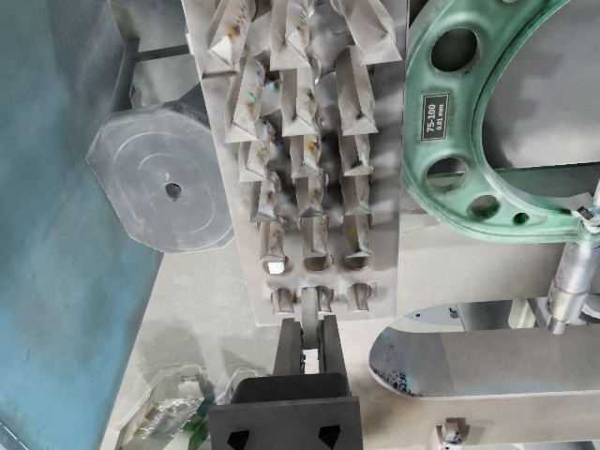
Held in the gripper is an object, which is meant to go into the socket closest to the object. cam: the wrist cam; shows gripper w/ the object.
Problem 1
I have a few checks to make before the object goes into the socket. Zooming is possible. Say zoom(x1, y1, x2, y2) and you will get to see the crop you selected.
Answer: zoom(210, 220, 380, 390)
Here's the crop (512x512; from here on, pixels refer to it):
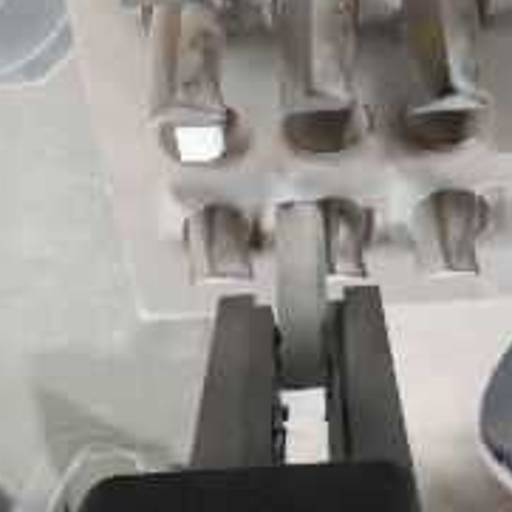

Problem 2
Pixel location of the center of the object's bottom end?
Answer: [299, 213]

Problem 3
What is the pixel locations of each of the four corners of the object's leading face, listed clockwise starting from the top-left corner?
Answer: [274, 202], [320, 198], [324, 224], [279, 227]

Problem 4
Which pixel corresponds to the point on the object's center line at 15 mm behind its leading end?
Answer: [303, 314]

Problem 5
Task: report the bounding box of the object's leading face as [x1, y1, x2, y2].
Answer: [274, 198, 324, 227]

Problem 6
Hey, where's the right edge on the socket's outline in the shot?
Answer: [369, 125]

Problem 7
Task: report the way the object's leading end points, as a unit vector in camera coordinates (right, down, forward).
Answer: [-0.02, -0.75, 0.66]

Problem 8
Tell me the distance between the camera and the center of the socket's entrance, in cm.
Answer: 20.5 cm

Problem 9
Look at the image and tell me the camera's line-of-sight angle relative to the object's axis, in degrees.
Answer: 56.5

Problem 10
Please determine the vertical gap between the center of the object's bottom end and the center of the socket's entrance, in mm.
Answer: 14.4

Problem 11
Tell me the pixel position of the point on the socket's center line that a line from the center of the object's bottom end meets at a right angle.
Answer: [327, 202]

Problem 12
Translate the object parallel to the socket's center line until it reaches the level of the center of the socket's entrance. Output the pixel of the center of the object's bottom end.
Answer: [298, 137]

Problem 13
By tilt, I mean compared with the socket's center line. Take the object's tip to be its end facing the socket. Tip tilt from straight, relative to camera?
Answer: 10.0° toward the camera.

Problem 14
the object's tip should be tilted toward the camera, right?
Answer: no

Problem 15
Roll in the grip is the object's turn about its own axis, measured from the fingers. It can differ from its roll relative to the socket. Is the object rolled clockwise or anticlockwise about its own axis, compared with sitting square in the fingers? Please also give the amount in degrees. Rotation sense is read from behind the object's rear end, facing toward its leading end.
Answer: 0.3 deg anticlockwise

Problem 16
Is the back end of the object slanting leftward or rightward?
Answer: It slants rightward.

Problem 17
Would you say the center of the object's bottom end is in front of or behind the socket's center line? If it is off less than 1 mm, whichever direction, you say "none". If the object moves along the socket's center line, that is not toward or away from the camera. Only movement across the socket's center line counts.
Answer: Behind

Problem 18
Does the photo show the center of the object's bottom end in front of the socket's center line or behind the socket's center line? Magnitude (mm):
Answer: 2.0 mm behind
